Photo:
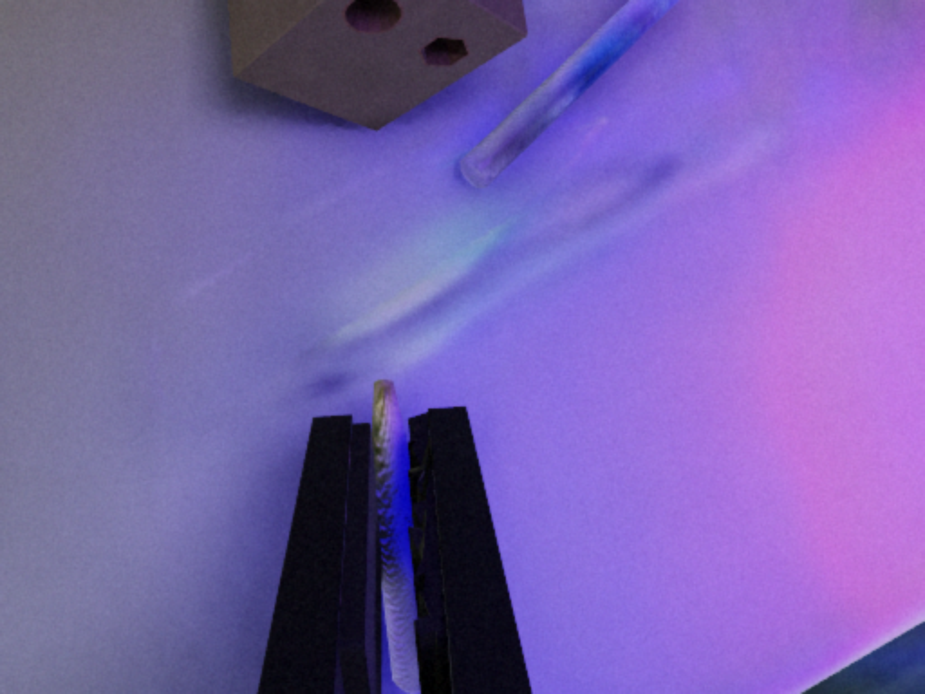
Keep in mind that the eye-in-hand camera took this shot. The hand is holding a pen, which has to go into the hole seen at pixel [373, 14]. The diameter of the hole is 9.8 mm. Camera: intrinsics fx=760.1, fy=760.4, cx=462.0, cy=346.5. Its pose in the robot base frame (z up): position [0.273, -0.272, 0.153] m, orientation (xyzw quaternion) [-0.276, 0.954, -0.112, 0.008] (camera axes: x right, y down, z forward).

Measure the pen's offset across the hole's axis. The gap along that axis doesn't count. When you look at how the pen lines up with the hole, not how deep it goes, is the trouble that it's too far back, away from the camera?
Yes

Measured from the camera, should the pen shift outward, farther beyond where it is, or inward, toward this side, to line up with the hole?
Inward

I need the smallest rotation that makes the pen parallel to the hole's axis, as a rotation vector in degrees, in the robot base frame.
[26, 21, 1]

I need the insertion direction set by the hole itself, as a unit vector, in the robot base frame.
[0.63, -0.78, 0.00]

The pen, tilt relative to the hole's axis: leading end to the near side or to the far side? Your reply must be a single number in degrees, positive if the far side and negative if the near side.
-33

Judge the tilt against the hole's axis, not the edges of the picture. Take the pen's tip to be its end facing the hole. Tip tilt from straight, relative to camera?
33° toward the camera.
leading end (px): (383, 379)
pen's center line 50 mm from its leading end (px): (407, 625)
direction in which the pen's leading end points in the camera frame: [-0.06, -0.94, -0.35]
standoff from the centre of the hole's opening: 64.5 mm
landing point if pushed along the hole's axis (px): (347, 33)
